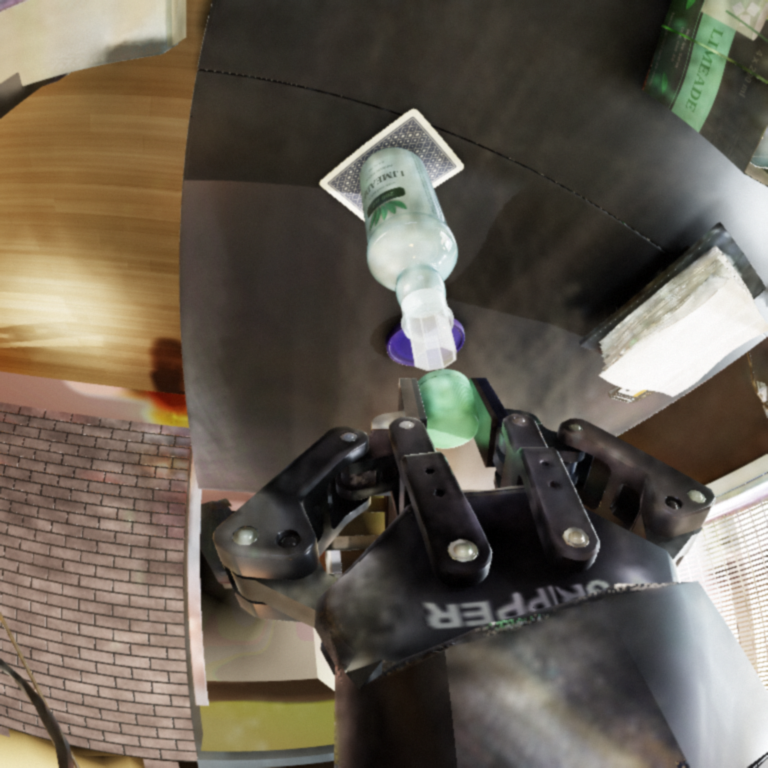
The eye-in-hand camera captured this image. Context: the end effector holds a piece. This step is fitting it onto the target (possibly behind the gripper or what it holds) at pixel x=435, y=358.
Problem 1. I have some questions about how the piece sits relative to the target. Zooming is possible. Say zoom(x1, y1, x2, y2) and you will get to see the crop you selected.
zoom(370, 320, 530, 480)
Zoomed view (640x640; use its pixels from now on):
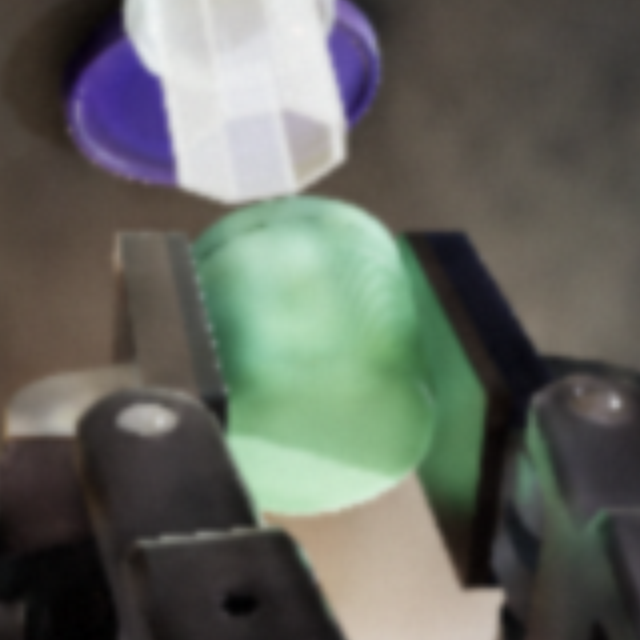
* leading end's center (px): (287,282)
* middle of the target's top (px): (261,154)
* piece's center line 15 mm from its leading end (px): (307,385)
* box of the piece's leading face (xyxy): [173, 195, 399, 360]
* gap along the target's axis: 15.4 mm
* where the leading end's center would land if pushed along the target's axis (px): (263,163)
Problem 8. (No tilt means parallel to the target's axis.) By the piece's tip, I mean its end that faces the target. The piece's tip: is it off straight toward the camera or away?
Away, by 18°.
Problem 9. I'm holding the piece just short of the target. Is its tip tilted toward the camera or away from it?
Away from the camera.
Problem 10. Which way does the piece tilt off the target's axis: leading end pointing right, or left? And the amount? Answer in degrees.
0 deg
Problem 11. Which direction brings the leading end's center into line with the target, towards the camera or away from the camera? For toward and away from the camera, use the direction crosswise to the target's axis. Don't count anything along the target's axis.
towards
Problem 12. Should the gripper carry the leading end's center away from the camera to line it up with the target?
no
